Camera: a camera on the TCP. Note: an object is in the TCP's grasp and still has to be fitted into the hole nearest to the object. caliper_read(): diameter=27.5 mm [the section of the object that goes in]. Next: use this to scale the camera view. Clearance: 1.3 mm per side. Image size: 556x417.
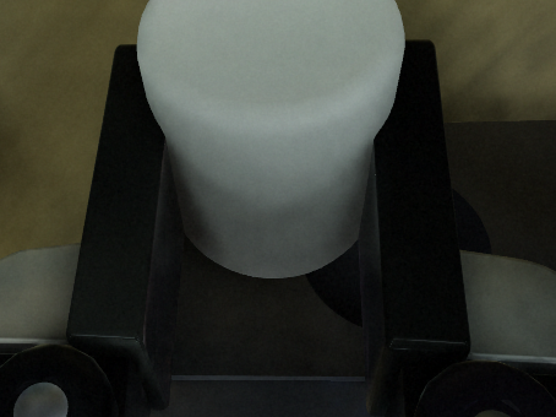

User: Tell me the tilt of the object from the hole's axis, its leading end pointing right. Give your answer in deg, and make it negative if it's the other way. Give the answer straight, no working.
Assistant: 2

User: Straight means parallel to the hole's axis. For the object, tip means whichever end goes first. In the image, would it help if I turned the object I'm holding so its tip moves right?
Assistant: No

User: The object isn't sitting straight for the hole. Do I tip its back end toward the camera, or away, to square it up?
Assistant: Toward

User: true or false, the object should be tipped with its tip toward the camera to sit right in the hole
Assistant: false

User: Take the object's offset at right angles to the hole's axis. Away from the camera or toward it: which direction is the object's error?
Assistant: Toward the camera.

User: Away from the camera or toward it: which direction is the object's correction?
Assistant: Away from the camera.

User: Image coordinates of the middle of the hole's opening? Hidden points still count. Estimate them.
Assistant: [392, 244]

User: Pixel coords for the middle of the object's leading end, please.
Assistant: [271, 196]

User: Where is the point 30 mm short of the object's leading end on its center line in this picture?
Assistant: [267, 34]

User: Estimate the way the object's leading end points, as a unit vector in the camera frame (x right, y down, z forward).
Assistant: [0.10, 0.61, 0.78]

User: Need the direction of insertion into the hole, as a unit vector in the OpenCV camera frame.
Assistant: [0.08, 0.58, 0.81]

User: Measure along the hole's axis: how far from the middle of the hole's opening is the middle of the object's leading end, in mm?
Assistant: 20.6 mm

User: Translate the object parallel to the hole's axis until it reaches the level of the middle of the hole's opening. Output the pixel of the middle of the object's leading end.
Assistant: [269, 265]

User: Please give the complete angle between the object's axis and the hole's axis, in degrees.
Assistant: 3°
